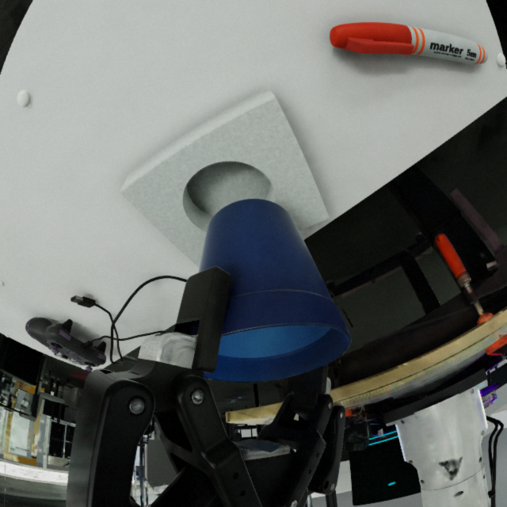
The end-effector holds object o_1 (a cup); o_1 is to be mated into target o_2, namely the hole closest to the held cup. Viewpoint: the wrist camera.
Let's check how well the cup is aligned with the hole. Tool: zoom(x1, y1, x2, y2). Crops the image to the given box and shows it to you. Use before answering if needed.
zoom(20, 60, 330, 370)
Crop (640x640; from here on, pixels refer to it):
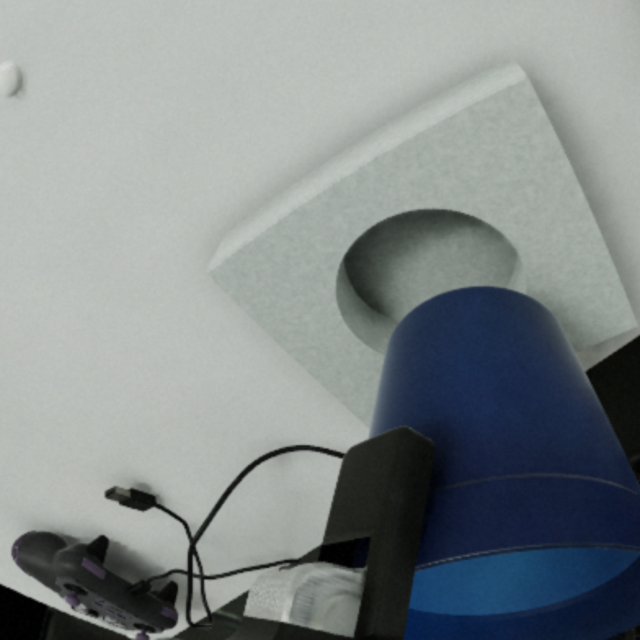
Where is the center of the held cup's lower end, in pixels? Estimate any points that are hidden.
[476, 357]
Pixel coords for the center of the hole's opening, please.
[431, 294]
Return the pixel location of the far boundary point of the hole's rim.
[439, 364]
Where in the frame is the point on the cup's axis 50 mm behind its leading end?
[494, 492]
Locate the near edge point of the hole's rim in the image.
[422, 208]
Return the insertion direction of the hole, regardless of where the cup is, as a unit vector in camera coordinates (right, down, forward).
[-0.09, -0.73, 0.68]
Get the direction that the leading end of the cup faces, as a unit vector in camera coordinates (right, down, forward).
[-0.10, -0.73, 0.68]
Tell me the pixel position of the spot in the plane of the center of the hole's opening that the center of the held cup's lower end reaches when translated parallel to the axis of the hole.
[471, 322]
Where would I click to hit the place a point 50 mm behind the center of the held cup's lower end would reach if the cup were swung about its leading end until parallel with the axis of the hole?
[492, 493]
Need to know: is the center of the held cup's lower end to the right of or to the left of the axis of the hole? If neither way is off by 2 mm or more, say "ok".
right
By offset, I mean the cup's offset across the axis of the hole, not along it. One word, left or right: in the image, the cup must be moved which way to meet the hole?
left
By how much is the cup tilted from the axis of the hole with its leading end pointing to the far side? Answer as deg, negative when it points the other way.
0
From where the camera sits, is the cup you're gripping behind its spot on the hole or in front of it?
Behind
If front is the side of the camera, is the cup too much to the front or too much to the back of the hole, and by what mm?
Too much to the back, 12.7 mm.
